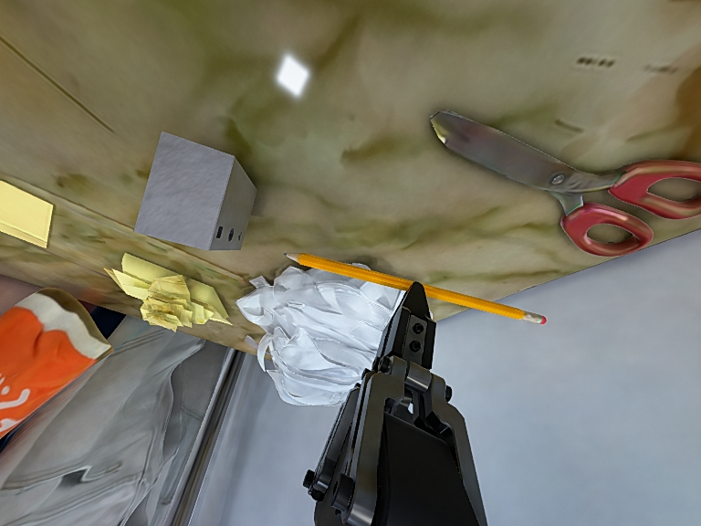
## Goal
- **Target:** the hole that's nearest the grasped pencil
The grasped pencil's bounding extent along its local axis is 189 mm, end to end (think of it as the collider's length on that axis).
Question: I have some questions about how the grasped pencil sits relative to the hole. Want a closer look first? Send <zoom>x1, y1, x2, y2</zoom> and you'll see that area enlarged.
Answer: <zoom>200, 180, 340, 320</zoom>
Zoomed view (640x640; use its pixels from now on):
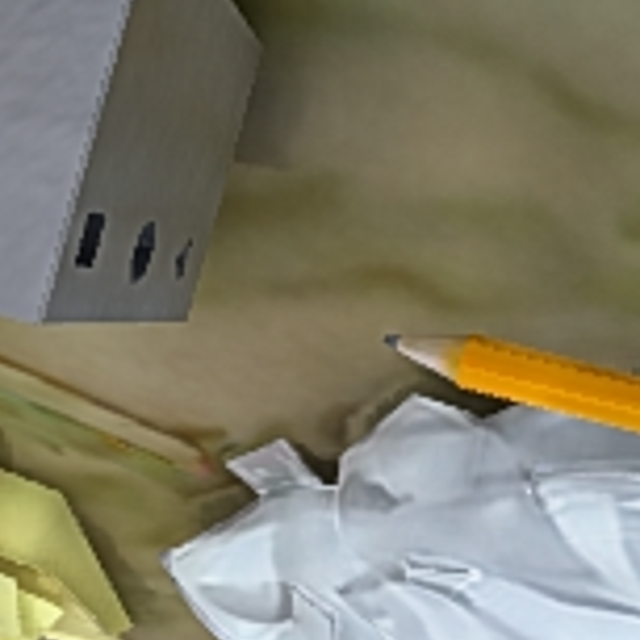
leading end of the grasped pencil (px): [384, 339]
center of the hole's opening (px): [143, 252]
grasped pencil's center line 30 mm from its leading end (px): [593, 392]
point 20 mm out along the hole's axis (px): [297, 293]
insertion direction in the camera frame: [-0.94, -0.26, -0.23]
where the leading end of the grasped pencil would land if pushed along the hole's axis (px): [136, 272]

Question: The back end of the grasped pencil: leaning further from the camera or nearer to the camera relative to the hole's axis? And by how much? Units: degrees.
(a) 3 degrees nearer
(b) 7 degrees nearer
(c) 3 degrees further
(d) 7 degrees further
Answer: b

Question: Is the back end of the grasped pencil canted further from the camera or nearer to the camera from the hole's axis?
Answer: nearer

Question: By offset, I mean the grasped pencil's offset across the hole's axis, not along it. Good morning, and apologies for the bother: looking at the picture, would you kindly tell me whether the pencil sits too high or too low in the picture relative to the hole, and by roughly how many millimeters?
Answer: Too low, by 2.9 mm

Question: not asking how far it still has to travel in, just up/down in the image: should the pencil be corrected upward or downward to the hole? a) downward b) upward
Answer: b

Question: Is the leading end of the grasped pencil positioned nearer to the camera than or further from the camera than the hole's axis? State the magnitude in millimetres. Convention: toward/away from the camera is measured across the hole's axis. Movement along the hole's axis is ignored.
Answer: nearer, 0.4 mm
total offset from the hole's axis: 2.9 mm
